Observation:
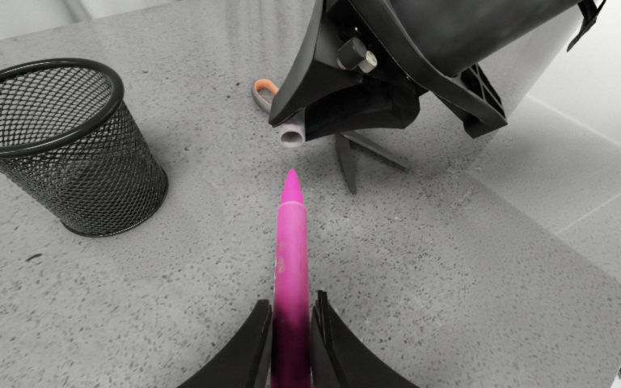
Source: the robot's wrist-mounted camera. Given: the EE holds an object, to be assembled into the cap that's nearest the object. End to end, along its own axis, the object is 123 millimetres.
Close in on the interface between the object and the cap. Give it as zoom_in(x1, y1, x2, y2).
zoom_in(260, 110, 360, 210)
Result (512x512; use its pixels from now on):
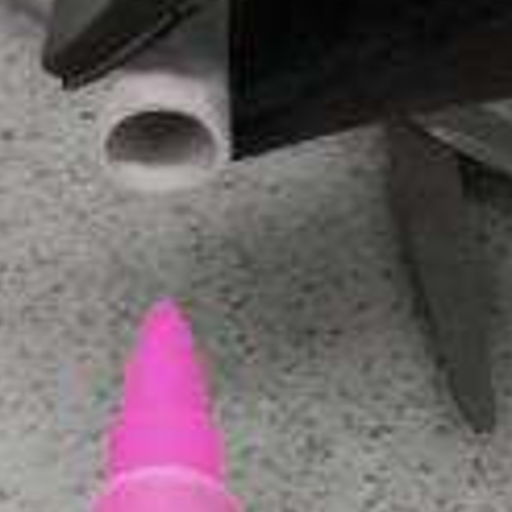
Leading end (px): [164, 303]

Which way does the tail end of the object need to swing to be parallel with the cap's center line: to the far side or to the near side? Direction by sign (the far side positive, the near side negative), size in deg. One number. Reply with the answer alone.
-1

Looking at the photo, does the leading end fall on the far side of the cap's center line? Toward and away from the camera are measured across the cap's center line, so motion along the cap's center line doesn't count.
Yes

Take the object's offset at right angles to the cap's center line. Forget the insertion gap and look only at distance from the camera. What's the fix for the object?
Move it toward the camera.
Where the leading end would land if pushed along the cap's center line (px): [164, 181]
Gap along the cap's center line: 17.9 mm
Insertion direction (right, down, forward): [-0.03, -0.84, 0.55]
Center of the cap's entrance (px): [161, 149]
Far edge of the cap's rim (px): [161, 188]
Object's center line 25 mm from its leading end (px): [162, 504]
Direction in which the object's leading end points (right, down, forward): [-0.03, -0.84, 0.54]
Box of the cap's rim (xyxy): [105, 108, 217, 187]
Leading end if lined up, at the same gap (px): [160, 273]
